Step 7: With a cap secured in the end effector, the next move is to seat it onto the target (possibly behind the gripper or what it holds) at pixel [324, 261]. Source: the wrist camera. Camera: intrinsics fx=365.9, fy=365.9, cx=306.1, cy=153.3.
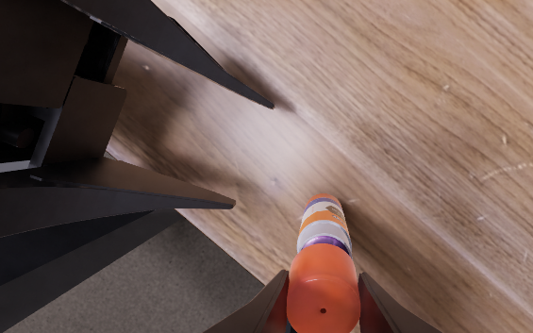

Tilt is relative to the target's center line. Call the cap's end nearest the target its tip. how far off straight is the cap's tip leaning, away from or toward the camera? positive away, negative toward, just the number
-7.7°

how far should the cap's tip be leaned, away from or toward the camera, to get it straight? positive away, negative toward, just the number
+7.7°

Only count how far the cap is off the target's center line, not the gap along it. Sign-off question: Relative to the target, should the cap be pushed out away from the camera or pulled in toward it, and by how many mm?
In toward the camera, 2 mm

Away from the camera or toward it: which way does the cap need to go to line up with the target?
toward

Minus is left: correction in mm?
1 mm

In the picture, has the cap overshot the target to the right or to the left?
It has overshot to the left.
